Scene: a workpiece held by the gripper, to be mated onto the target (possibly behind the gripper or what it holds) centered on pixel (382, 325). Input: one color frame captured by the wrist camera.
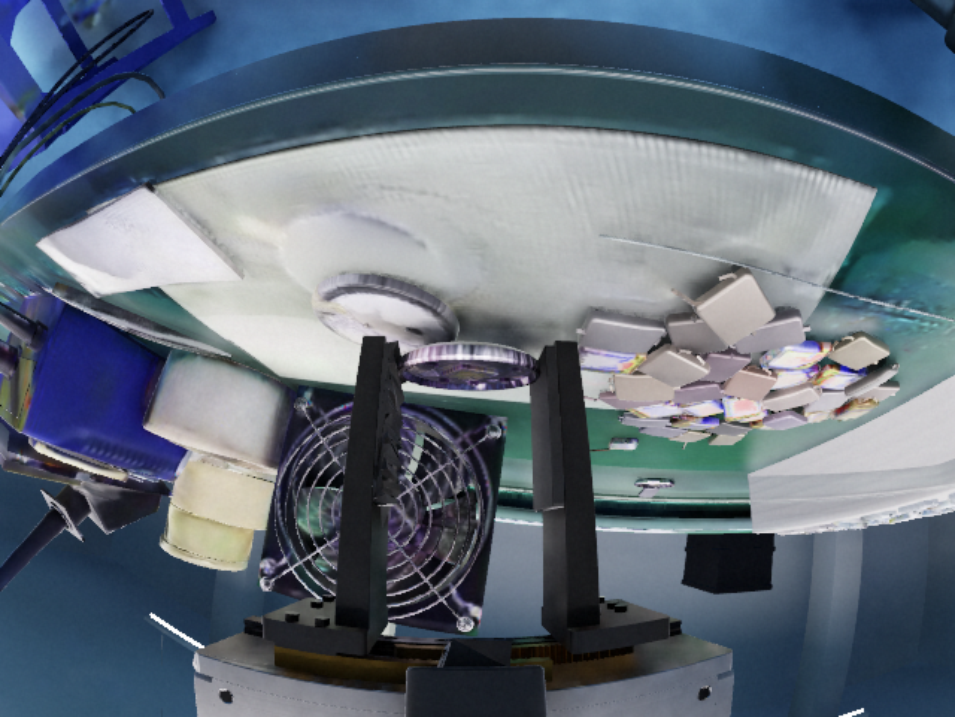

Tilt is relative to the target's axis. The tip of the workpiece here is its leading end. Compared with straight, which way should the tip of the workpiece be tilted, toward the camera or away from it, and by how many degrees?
Away from the camera, 6.0°
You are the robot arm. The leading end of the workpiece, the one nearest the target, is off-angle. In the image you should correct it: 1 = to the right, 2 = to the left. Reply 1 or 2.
1
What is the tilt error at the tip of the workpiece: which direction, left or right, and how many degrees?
Left, 8.1°
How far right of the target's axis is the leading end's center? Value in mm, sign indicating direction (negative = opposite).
29
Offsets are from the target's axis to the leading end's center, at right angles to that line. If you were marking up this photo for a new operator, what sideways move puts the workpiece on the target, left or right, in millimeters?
Left, 29 mm
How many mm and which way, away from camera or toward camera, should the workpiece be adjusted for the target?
7 mm away from the camera.
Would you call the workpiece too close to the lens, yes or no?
Yes
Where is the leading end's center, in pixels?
(469, 357)
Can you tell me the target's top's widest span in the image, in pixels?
149 px
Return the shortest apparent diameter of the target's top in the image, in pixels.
64 px
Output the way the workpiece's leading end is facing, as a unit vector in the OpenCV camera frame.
[0.02, -0.96, 0.26]
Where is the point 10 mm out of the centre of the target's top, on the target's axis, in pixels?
(375, 353)
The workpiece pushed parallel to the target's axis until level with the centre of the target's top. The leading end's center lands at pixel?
(472, 335)
